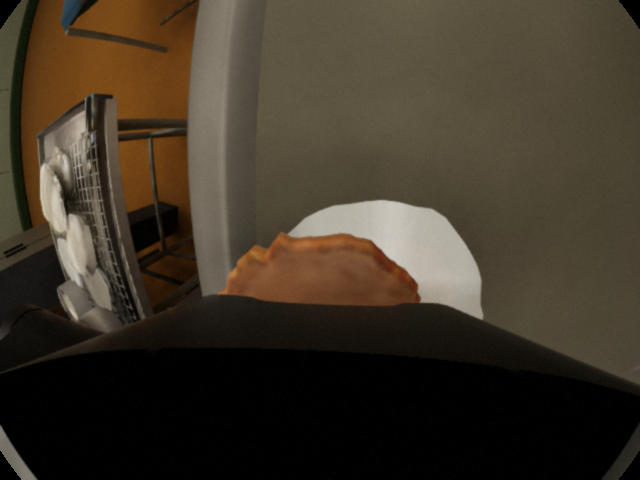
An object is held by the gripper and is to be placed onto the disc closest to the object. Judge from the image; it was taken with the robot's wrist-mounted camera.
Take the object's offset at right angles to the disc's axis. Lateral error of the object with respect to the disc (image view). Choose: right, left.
Left
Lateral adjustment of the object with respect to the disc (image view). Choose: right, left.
Right
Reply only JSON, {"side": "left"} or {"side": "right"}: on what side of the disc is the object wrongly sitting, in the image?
{"side": "left"}
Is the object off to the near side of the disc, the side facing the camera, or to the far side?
near
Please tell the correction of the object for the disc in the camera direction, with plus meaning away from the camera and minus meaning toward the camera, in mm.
+14.7 mm
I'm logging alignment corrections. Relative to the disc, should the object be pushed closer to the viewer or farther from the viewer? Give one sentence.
It should be pushed farther from the viewer.
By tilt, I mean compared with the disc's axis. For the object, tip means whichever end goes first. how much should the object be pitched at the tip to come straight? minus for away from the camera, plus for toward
-15°
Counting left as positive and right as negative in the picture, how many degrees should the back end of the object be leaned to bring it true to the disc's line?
15°
